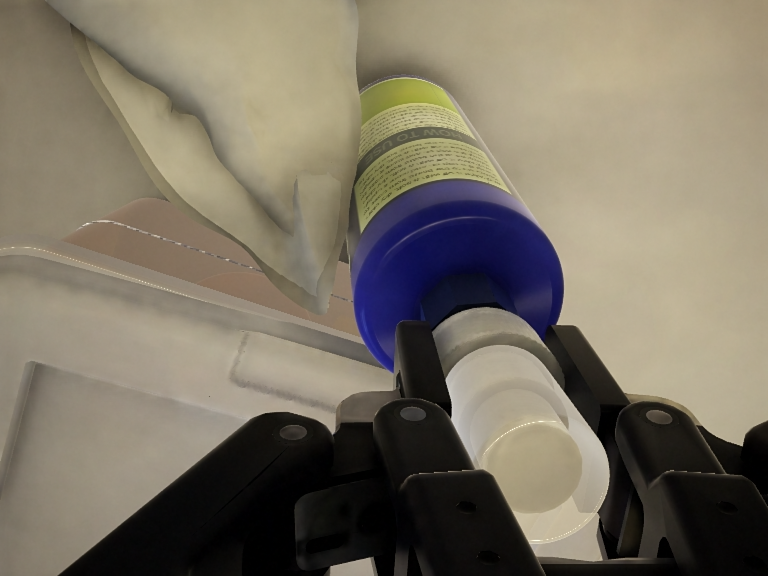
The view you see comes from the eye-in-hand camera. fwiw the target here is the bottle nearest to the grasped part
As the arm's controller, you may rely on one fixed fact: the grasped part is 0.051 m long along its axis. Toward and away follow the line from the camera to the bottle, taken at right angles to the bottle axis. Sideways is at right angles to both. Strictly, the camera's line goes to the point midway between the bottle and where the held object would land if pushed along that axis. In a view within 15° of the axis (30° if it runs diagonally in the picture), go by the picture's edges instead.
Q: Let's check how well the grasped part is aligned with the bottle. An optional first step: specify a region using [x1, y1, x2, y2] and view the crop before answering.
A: [340, 186, 730, 576]
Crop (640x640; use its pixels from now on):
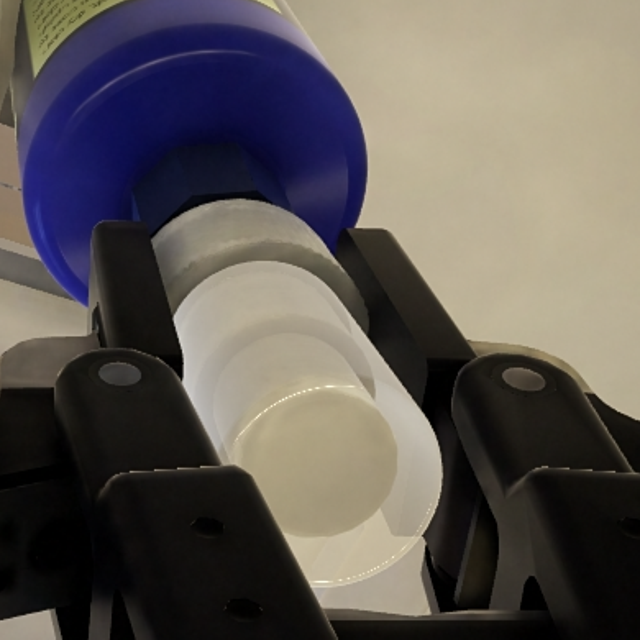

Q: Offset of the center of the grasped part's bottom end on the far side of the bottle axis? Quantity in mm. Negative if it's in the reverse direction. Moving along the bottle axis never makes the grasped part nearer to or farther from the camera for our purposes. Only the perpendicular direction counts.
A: 3.2

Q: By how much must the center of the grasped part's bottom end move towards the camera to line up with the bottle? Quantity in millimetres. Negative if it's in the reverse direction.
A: 3.2

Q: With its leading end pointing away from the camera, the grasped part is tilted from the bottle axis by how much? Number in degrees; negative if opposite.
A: 13

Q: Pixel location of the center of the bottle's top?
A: [223, 261]

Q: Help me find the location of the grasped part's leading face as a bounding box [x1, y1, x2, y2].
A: [127, 198, 338, 400]

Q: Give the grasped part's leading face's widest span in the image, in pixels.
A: 214

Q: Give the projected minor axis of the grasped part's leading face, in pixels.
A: 199

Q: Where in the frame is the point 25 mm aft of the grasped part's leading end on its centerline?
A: [272, 377]

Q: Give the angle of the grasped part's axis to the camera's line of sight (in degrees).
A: 22

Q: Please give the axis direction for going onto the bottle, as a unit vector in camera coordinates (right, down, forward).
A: [-0.09, -0.45, 0.89]

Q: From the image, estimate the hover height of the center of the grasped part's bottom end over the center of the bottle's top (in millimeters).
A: 4.8

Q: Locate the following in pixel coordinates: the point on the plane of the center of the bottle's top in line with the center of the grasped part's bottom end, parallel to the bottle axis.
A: [226, 282]

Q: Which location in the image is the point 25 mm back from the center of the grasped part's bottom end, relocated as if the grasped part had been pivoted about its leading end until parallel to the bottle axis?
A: [276, 421]

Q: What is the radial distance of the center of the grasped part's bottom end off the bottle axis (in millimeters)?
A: 3.2

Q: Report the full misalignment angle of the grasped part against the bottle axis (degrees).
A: 13
